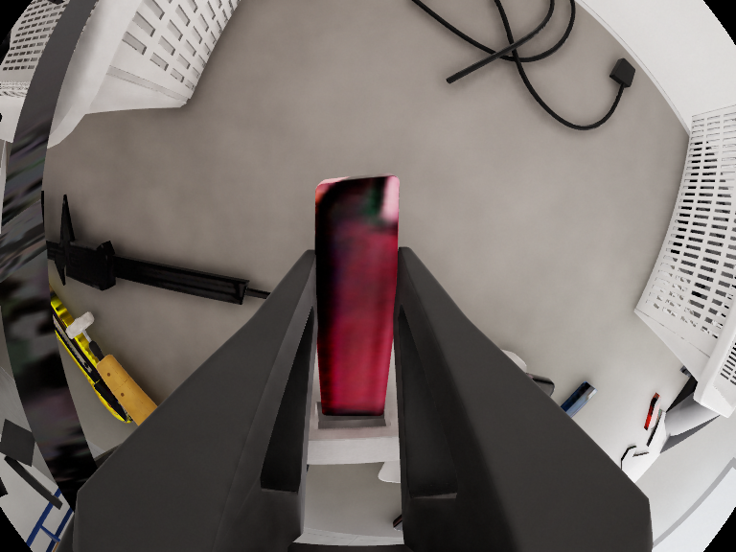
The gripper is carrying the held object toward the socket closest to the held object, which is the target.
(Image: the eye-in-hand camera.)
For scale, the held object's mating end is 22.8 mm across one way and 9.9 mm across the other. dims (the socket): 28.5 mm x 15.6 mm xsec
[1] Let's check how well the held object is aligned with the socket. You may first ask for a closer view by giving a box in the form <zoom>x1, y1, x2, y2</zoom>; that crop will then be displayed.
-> <zoom>220, 130, 570, 480</zoom>
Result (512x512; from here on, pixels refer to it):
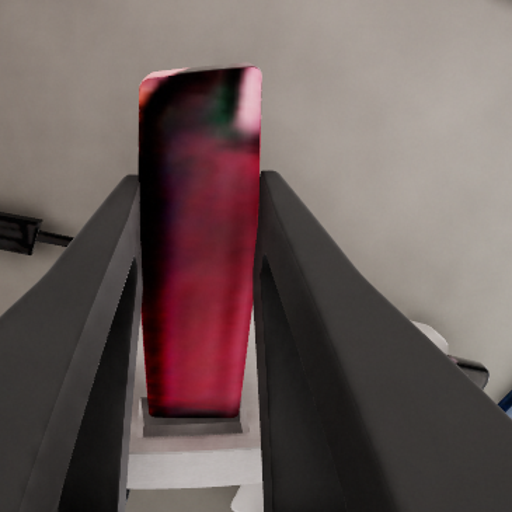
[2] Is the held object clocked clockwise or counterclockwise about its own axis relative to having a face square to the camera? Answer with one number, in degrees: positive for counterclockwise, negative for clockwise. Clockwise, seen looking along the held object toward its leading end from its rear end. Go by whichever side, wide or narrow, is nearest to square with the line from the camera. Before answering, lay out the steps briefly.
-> Across its leading end, its midline runs from [150, 404] to [236, 405]
Square to the camera, that would run from [150, 405] to [236, 405]
So it's rolled about 0°
Answer: 0
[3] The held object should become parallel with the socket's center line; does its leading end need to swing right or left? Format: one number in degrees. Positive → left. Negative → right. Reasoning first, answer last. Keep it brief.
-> Leading end at [193, 405]
50 mm back along its center line: [193, 233]
If it were straight, that would be at [188, 223]
The difference has a component of 4.6 px right
At about 4.96 px/mm, that's 4.6 / 4.96 = 0.9 mm
Its rear end leans asin(0.9 / 50) = 1° that way, so its leading end points left
Answer: -1
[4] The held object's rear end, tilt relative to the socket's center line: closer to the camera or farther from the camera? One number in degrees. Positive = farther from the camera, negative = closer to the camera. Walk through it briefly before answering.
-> Leading end at [193, 405]
50 mm back along its center line: [193, 233]
If it were straight, that would be at [188, 223]
The difference has a component of 8.7 px closer to the camera
At about 1.66 px/mm, that's 8.7 / 1.66 = 5.2 mm
Its rear end leans asin(5.2 / 50) = 6° that way, so its leading end points farther from the camera
Answer: -6
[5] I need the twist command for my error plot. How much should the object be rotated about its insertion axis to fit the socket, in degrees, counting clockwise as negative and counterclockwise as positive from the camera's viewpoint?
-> 3°
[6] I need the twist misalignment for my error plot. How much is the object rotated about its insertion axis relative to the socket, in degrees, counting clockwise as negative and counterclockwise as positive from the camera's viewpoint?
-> -3°
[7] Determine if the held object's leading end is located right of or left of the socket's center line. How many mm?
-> right, 0.5 mm
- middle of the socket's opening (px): [192, 415]
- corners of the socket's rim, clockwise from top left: [139, 397], [242, 393], [250, 432], [136, 437]
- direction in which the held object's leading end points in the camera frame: [-0.03, 0.92, 0.40]
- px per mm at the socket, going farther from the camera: 2.6
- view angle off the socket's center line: 46 deg
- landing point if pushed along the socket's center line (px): [194, 414]
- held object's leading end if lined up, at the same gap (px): [191, 406]
